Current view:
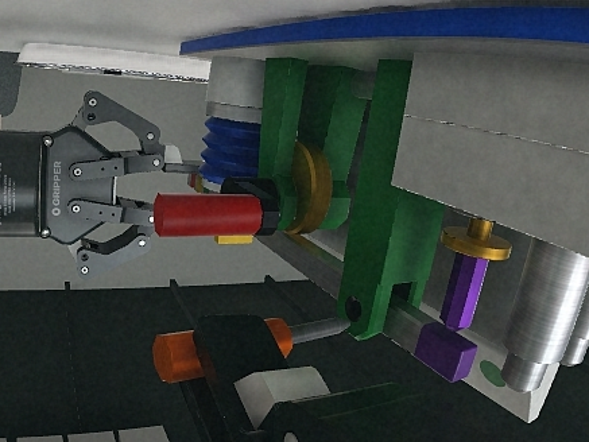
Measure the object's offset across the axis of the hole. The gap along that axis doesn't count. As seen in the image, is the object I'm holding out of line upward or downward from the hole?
downward
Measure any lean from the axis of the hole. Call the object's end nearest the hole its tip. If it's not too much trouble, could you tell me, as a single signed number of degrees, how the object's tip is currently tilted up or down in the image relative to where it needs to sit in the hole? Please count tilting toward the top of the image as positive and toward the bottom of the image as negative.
+1.8°
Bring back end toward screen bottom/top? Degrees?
Toward screen top, 1.8°
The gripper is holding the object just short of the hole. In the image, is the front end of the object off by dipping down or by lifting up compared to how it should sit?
up
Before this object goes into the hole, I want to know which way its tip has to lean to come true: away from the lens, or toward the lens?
Toward the lens
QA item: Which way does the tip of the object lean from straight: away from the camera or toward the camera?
The tip leans 9.4° away from the camera.
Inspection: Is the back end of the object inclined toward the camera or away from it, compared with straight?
The back end is inclined 9.4° toward the camera.
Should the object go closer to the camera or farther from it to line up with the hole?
Farther
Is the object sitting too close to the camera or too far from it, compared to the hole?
Too close
